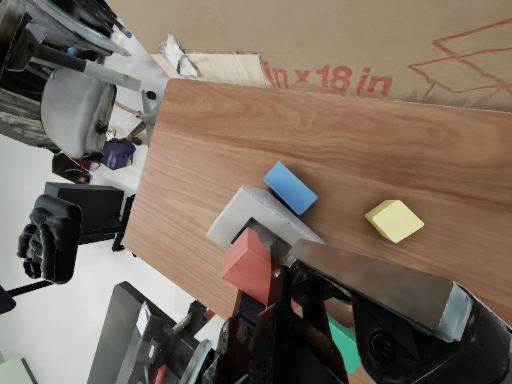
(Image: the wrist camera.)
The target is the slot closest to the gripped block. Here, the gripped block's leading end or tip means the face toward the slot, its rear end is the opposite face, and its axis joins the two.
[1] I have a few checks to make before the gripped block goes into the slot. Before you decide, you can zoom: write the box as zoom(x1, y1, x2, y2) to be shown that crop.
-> zoom(190, 180, 360, 350)
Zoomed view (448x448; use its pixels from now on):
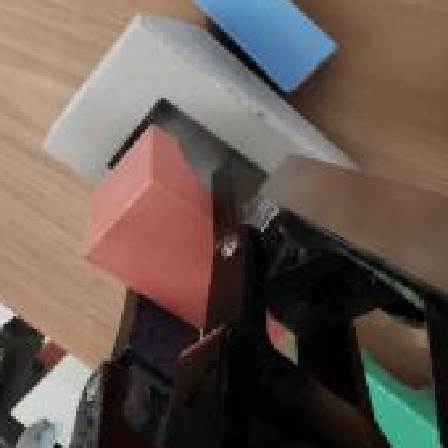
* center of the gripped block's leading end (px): [196, 205]
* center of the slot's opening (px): [204, 180]
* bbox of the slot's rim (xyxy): [106, 96, 298, 257]
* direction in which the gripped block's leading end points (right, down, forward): [-0.04, -0.26, 0.96]
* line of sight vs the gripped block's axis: 37°
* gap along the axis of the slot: 8.0 mm
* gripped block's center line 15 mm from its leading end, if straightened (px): [203, 235]
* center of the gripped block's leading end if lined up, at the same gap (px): [208, 193]
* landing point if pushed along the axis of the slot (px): [193, 192]
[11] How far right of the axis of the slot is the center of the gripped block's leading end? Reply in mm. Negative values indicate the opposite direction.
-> -4.7
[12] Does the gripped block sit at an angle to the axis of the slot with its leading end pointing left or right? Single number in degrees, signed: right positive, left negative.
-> 4
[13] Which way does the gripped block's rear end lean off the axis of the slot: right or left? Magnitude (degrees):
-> 4° left
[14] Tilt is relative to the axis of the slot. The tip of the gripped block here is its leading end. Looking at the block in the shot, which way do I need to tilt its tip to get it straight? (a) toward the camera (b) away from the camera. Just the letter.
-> b
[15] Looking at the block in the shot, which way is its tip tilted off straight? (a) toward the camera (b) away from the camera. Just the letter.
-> a
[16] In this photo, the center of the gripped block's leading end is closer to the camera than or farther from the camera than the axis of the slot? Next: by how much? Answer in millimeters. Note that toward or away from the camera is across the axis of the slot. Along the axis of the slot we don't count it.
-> 3.2 mm farther
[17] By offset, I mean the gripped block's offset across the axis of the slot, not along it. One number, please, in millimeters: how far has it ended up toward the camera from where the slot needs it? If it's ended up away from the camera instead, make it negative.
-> -3.2 mm
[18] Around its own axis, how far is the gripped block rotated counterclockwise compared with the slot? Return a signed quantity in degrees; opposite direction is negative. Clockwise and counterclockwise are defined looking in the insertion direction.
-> -1
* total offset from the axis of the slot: 5.6 mm
